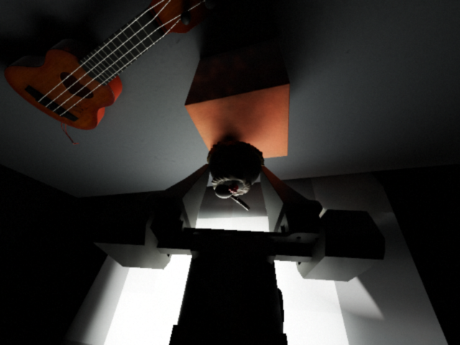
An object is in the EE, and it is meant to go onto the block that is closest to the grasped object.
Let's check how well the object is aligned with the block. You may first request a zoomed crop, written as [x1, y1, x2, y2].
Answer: [160, 50, 340, 230]
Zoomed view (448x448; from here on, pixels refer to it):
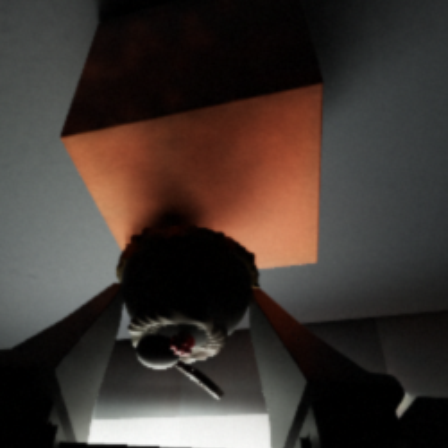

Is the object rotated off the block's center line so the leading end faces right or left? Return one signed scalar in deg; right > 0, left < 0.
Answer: +1

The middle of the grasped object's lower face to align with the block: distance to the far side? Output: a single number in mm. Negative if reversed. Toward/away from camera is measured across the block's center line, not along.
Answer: -15

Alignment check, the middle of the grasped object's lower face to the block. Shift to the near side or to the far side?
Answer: near side

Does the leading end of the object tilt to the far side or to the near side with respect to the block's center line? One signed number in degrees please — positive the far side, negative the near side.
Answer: 0

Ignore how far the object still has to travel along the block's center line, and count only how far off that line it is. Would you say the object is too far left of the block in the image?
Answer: Yes

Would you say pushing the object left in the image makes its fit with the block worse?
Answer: Yes

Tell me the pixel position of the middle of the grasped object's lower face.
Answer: x=188, y=273

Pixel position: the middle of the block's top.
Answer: x=206, y=208

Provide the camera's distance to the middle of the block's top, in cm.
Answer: 20.2 cm

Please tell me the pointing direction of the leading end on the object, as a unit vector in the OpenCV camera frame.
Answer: [0.08, -0.83, 0.56]

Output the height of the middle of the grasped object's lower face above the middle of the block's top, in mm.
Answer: 27

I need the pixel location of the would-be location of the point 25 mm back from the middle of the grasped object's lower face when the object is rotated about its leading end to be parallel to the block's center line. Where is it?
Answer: x=185, y=319

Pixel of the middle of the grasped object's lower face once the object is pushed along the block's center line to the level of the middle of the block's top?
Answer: x=190, y=230
